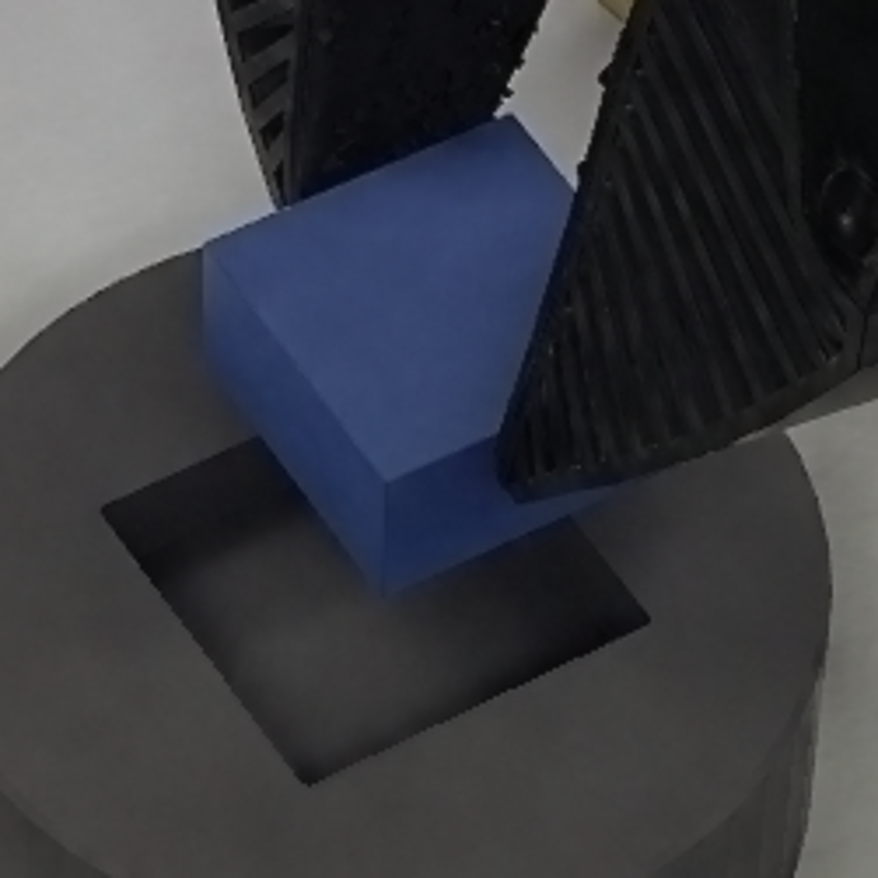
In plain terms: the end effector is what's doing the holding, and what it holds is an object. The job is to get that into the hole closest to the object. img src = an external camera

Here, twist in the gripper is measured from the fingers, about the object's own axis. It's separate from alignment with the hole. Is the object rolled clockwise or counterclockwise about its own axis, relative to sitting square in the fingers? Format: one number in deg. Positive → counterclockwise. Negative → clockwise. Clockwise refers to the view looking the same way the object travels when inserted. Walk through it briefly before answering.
Across its bottom, its midline runs from [290, 478] to [598, 344]
Square in the fingers, that would run from [291, 480] to [597, 342]
So it's rolled about 1° clockwise
=> -1

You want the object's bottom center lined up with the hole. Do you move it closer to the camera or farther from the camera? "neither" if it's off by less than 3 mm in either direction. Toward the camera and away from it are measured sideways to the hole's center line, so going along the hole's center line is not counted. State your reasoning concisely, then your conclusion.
Bottom at [445, 410], hole at [374, 565]
Gap along the axis ≈ 3.2 mm
Pushed straight in, it lands at [444, 440]
Its miss has a component of 126.7 px farther from the camera
Scale that way ≈ 11.66 px/mm
Offset = 126.7 / 11.66 = 10.9 mm
=> closer

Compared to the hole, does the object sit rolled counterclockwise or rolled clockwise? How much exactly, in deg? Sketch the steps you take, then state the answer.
Across its bottom, its midline runs from [290, 478] to [598, 344]
Matched to the hole, that would run from [292, 480] to [597, 342]
So it's rolled about 1° clockwise
=> clockwise, 1°

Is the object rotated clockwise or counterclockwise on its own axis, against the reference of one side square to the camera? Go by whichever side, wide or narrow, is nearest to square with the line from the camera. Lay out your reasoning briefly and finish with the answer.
Across its bottom, its midline runs from [290, 478] to [598, 344]
Square to the camera, that would run from [266, 404] to [624, 417]
So it's rolled about 32° counterclockwise
=> counterclockwise
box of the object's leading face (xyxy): [201, 228, 692, 600]
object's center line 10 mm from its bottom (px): [449, 312]
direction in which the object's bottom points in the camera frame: [-0.03, 0.61, 0.79]
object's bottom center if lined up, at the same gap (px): [375, 535]
